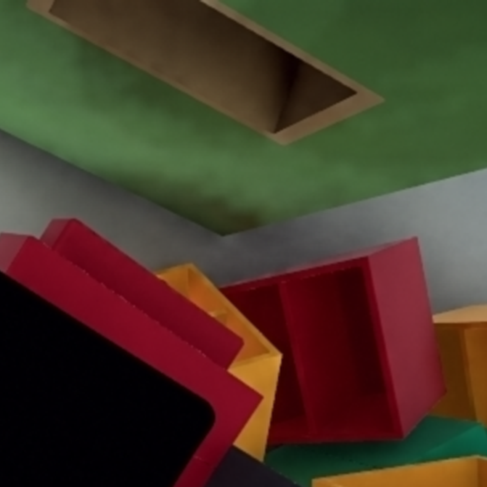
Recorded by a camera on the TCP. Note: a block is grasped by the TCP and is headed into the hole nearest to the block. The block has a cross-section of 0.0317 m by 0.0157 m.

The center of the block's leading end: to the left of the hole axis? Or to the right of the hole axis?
right
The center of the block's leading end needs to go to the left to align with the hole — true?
yes
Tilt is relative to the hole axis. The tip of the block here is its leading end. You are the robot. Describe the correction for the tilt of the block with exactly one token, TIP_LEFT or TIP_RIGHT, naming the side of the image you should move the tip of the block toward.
TIP_LEFT
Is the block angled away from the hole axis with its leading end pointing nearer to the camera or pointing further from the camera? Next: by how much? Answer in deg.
nearer, 4°
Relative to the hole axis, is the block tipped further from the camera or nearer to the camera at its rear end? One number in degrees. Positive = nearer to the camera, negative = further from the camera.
-4
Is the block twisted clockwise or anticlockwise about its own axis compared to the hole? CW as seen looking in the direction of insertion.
clockwise
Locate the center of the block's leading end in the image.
[151, 278]
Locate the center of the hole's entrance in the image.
[195, 50]
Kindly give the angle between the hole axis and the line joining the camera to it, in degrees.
62°
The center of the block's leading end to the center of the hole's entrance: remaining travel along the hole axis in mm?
26 mm
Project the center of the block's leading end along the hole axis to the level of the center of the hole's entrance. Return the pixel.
[232, 65]
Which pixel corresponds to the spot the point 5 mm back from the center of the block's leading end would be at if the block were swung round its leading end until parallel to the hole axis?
[135, 320]
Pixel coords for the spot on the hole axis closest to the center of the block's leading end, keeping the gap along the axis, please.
[114, 264]
